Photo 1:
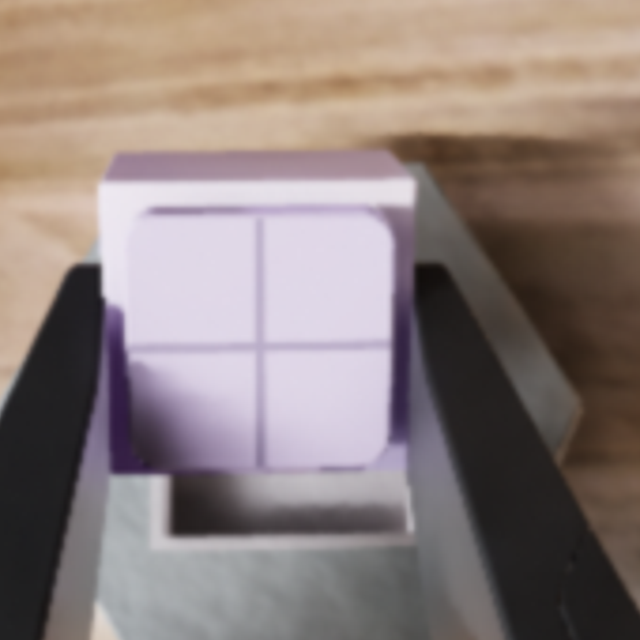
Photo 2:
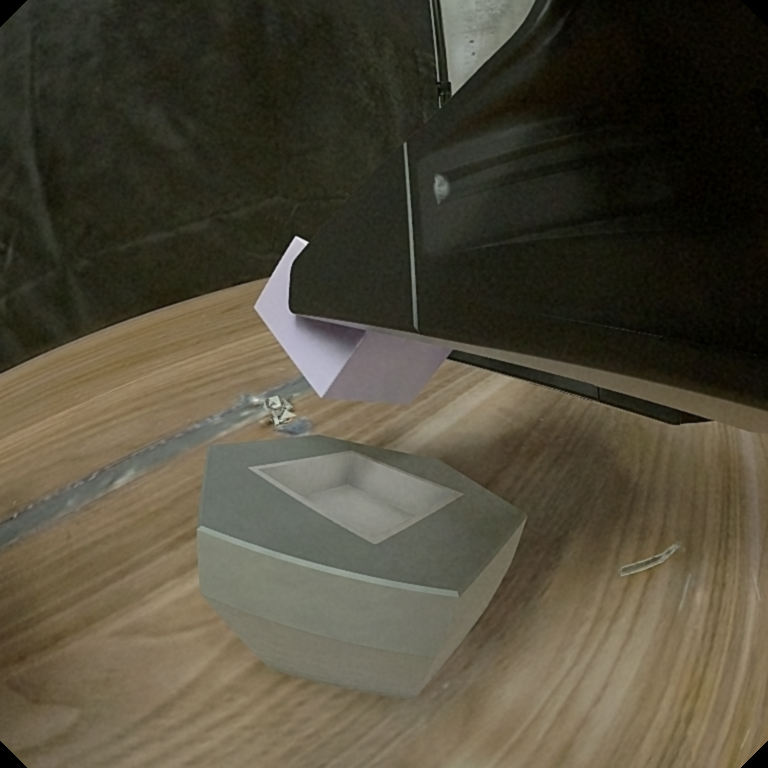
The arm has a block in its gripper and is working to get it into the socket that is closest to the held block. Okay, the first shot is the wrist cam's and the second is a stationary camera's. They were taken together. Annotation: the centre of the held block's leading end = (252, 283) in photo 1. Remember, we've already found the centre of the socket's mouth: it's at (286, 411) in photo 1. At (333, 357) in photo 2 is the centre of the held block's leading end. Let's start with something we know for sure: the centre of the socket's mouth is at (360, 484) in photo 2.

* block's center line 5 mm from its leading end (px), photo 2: (344, 340)
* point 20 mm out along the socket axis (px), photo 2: (374, 402)
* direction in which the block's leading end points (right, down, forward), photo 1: [-0.05, -0.18, 0.98]
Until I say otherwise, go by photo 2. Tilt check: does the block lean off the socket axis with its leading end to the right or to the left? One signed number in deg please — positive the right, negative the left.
-24
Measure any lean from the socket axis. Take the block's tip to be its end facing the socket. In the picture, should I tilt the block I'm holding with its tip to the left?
No
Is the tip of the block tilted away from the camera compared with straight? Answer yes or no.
yes
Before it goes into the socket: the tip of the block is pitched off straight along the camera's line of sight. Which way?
Away from the lens
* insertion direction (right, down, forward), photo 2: [-0.18, 0.98, 0.10]
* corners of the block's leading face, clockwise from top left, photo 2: (252, 307), (341, 332), (409, 405), (320, 399)
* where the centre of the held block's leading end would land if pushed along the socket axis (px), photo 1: (259, 329)
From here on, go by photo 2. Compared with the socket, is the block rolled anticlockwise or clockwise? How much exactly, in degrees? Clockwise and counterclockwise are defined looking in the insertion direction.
0°
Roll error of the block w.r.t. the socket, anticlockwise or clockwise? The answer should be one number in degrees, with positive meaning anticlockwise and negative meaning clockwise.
0
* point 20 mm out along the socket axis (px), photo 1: (285, 391)
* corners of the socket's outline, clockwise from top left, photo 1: (162, 293), (405, 288), (415, 531), (163, 537)
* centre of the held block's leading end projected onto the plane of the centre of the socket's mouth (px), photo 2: (315, 469)
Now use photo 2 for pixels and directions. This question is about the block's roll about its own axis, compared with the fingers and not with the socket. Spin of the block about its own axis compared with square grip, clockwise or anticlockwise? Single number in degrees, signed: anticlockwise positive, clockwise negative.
0
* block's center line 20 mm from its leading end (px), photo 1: (259, 336)
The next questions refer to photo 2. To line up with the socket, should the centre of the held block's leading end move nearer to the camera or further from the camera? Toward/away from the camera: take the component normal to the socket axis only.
nearer
